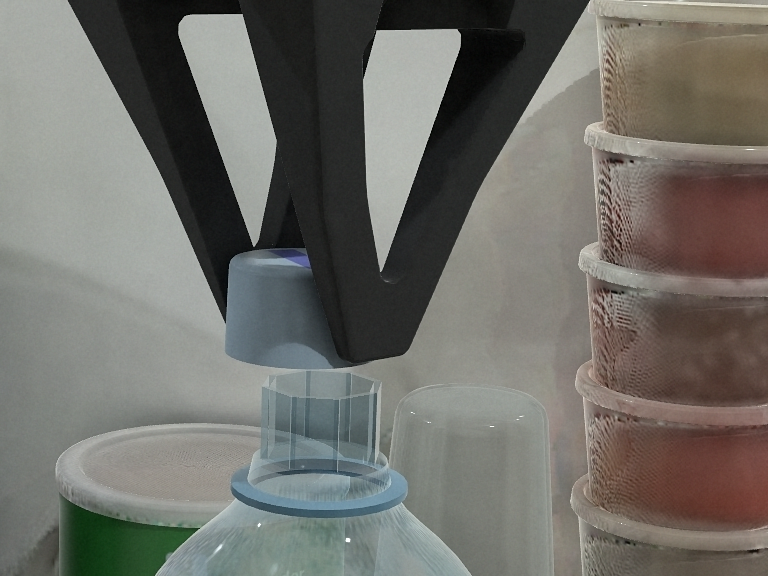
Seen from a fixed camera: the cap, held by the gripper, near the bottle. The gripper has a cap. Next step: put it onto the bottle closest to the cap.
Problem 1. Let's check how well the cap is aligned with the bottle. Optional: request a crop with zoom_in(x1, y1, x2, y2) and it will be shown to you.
zoom_in(170, 220, 430, 480)
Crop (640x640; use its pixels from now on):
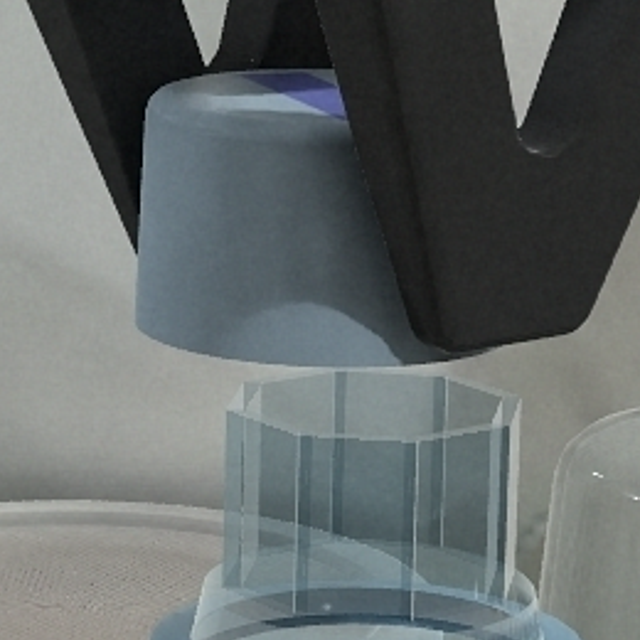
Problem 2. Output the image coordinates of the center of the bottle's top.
[374, 403]
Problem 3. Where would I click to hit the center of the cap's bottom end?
[325, 324]
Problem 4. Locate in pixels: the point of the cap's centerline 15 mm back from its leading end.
[331, 127]
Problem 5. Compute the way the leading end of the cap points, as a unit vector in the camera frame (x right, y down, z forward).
[-0.04, 0.98, 0.18]
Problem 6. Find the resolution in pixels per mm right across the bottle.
13.4
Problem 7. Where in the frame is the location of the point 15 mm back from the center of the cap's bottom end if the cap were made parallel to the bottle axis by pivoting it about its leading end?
[330, 128]
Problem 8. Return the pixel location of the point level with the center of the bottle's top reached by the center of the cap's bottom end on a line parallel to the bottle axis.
[323, 394]
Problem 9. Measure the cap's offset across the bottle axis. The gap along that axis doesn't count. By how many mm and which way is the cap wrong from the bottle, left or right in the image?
3.9 mm left
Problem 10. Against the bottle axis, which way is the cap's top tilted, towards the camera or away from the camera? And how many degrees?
away, 1°
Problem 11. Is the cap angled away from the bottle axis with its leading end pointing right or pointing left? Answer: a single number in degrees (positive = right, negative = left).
0
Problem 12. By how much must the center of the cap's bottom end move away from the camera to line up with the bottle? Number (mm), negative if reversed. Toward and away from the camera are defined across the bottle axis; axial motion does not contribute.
-2.0
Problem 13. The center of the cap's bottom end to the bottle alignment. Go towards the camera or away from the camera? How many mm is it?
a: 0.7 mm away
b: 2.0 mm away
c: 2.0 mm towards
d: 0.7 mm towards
c
